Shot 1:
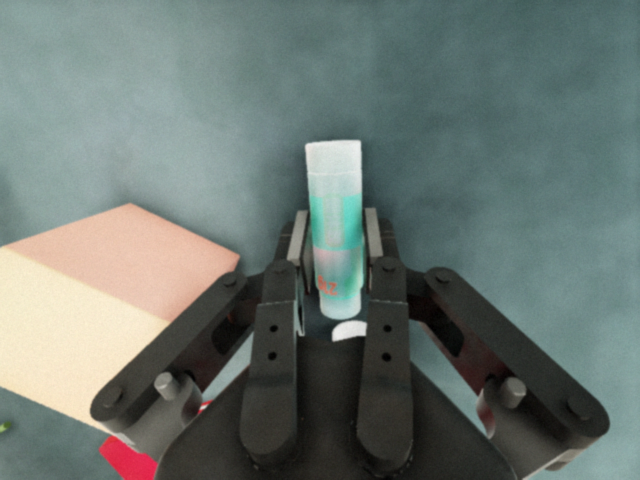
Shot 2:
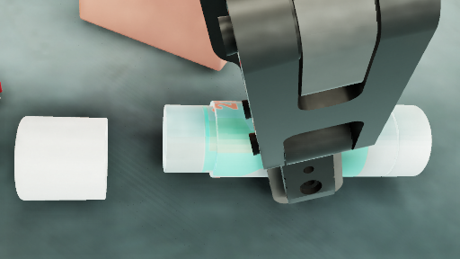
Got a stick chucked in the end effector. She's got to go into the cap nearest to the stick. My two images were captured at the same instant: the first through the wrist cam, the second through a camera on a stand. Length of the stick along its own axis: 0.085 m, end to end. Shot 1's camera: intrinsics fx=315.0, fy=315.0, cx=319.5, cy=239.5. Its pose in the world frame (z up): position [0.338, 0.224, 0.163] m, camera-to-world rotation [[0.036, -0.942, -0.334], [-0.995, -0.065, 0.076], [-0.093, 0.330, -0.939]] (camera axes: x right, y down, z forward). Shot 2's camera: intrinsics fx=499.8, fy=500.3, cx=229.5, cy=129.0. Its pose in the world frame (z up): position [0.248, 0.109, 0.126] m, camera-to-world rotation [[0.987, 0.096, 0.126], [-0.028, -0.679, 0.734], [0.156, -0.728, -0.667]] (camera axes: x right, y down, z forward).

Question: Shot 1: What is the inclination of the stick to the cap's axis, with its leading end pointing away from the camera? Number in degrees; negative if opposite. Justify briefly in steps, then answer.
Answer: If it were straight, the stick would be seen about 59° from end-on
It's seen about 57° from end-on
Its back end leans 59 - 57 = 2° closer to the camera, so its leading end points farther from the camera
So: +2
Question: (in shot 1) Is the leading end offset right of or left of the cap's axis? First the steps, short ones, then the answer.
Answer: Leading end at x=340, y=308, cap at x=353, y=332
Gap along the axis ≈ 17.5 mm
Pushed straight in, it lands at x=342, y=335
Its miss has a component of 11.8 px left
Scale that way ≈ 1.8 px/mm
Offset = 11.8 / 1.8 = 6.6 mm
So: Left
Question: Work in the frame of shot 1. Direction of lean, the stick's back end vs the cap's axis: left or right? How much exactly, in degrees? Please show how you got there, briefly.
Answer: Leading end at x=340, y=308
50 mm back along its center line: x=336, y=218
If it were straight, that would be at x=335, y=218
The difference has a component of 1.3 px right
At about 2.08 px/mm, that's 1.3 / 2.08 = 0.6 mm
Its back end leans asin(0.6 / 50) = 1° that way, so its leading end points left
So: Right, 1°
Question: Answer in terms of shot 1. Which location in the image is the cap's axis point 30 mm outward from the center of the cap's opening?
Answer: x=351, y=284
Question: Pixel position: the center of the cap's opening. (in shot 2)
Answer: x=106, y=158
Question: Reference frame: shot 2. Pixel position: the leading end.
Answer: x=164, y=138
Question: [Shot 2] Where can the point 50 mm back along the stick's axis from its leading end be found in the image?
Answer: x=315, y=139
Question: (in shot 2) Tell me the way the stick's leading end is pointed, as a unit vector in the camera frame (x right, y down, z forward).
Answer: [-0.98, -0.01, -0.18]
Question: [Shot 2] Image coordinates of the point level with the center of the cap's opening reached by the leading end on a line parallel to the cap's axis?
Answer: x=107, y=137
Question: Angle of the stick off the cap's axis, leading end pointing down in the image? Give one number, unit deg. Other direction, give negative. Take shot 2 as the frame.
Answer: 0
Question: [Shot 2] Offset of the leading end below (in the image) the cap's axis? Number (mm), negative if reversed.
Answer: -6.4
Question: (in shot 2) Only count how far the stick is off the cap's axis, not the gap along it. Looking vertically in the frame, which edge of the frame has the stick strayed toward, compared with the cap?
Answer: The top edge
